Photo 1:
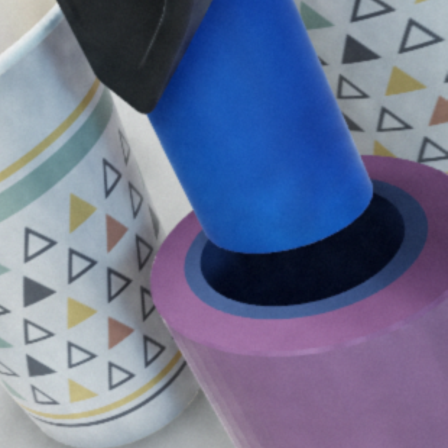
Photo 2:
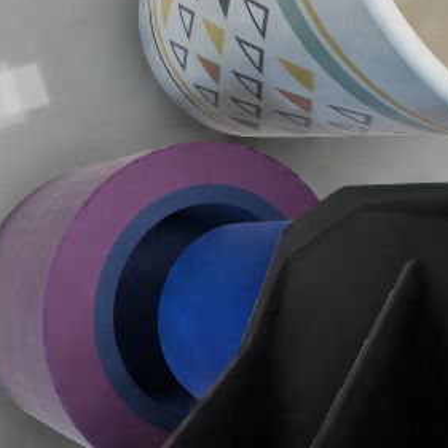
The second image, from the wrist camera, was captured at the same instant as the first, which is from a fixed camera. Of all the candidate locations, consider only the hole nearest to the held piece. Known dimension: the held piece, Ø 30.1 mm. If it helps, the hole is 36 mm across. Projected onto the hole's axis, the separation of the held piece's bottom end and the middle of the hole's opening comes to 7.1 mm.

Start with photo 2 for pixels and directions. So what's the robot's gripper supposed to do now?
Tilt the held piece's rear end 4° toward the camera, pivoting on its leading end. Then push it straight in.
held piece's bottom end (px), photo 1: [283, 208]
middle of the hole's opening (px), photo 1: [293, 242]
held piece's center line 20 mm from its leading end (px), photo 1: [244, 120]
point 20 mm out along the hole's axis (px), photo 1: [254, 159]
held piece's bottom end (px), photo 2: [238, 313]
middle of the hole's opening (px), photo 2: [212, 307]
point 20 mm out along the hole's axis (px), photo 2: [265, 313]
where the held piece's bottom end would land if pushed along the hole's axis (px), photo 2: [220, 311]
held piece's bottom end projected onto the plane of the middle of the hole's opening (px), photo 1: [297, 236]
